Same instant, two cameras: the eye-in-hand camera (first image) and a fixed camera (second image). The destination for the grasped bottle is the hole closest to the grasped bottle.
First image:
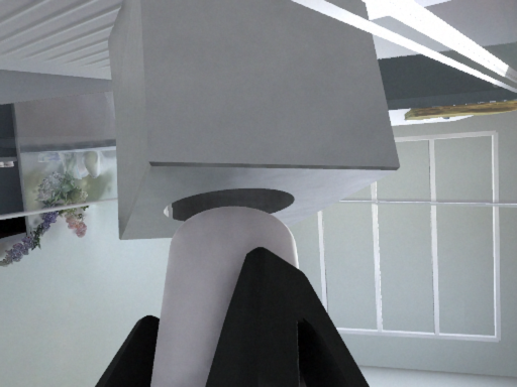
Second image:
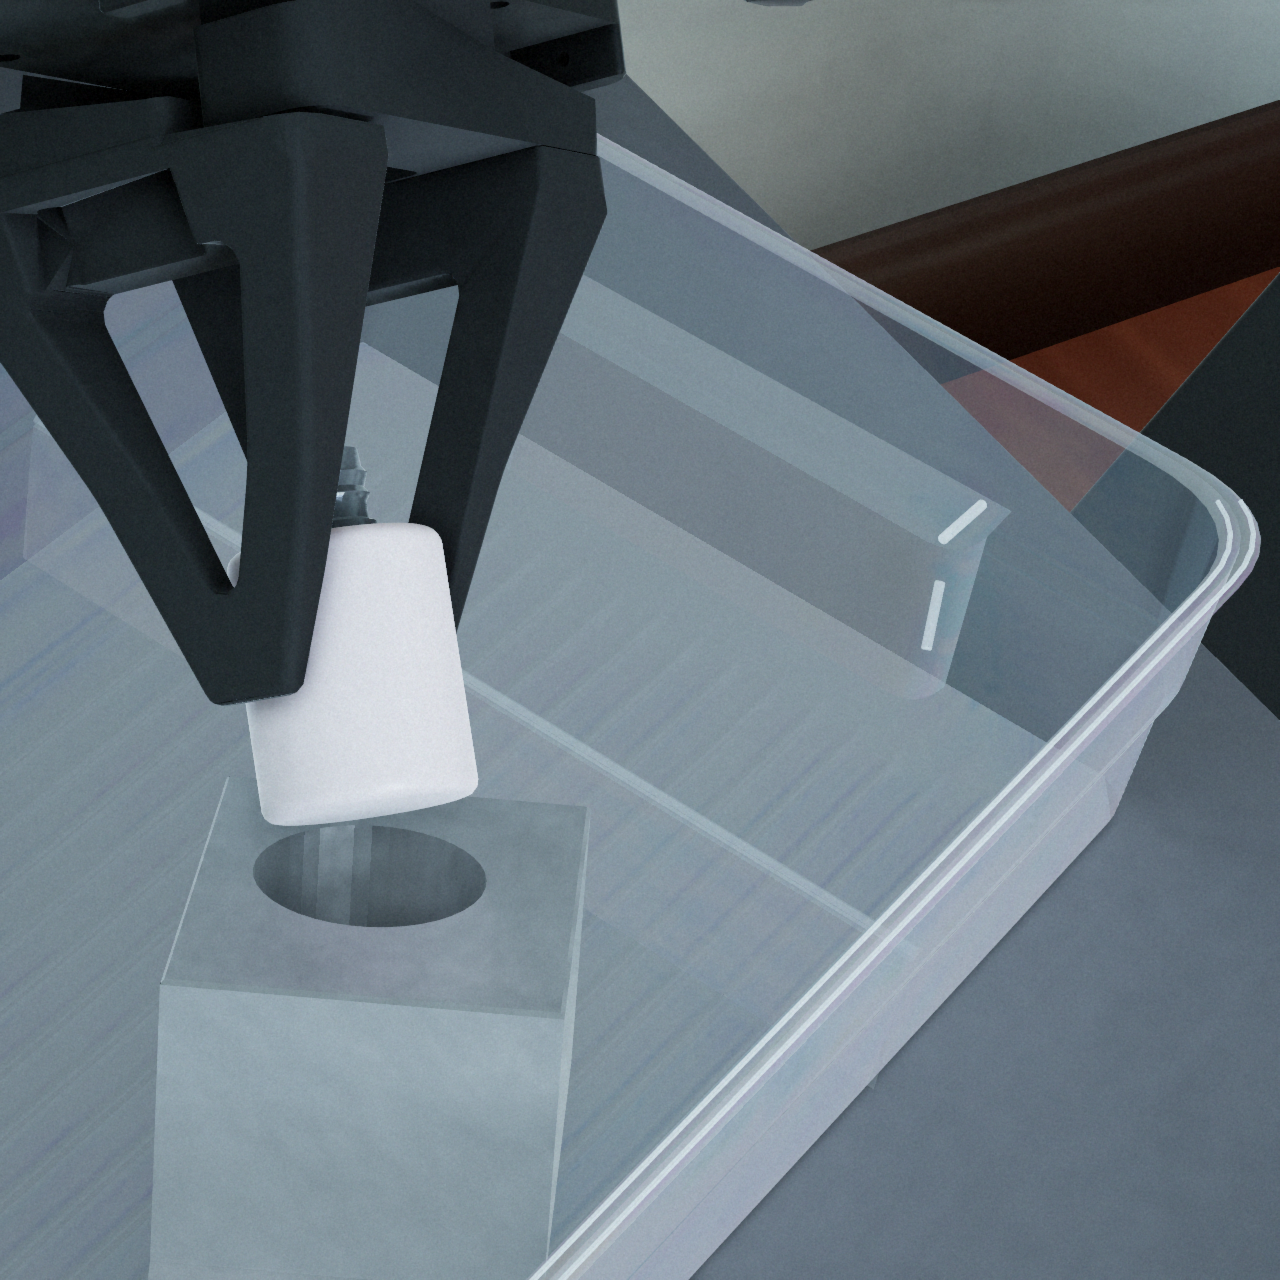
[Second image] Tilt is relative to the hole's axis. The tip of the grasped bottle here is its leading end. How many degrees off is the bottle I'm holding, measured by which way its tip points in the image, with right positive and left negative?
12°
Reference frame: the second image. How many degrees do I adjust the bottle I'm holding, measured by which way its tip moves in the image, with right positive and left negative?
-12°
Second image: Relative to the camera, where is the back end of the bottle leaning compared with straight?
Away from the camera
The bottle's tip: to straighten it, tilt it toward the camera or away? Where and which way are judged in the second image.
Away, by 30°.
